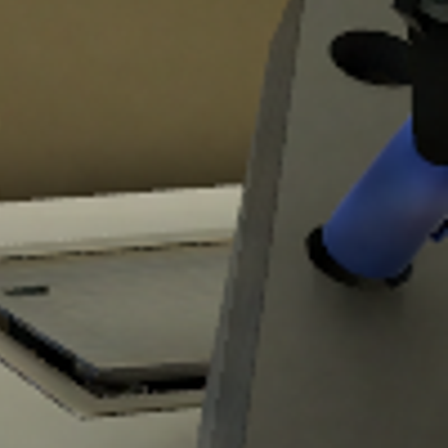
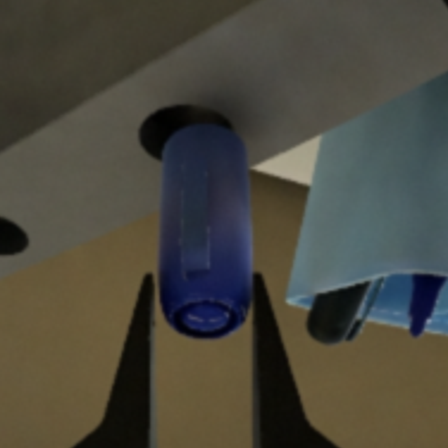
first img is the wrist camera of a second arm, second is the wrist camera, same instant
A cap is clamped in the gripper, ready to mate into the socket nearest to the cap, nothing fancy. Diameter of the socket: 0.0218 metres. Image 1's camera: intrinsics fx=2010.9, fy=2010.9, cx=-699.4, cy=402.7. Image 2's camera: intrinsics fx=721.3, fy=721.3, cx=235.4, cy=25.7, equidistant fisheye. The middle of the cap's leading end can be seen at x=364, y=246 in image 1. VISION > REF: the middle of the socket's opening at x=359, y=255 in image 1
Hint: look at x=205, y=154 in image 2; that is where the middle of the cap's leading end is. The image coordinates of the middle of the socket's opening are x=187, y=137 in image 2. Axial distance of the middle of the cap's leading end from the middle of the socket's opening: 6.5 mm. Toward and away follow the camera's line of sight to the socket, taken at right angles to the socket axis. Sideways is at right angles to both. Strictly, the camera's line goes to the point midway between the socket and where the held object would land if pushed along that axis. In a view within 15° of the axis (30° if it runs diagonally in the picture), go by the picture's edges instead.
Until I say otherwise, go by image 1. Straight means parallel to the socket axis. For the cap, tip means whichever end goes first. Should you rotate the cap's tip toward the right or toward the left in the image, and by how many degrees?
Toward the right, 9°
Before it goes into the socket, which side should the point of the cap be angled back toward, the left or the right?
It should be angled back toward the right.
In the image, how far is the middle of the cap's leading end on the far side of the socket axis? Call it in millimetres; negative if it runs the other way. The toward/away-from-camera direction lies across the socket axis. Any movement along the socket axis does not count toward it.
-4.6
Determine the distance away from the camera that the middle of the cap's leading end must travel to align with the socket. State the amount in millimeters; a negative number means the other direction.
4.6
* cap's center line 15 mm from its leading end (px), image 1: x=400, y=202
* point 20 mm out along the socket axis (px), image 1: x=394, y=186
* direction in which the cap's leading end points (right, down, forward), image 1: [-0.05, 0.54, 0.84]
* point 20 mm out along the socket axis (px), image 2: x=184, y=211
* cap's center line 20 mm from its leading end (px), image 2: x=205, y=221
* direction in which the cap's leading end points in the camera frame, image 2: [-0.03, -0.52, 0.86]
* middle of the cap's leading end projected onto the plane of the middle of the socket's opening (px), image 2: x=205, y=131
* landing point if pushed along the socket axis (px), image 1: x=353, y=267
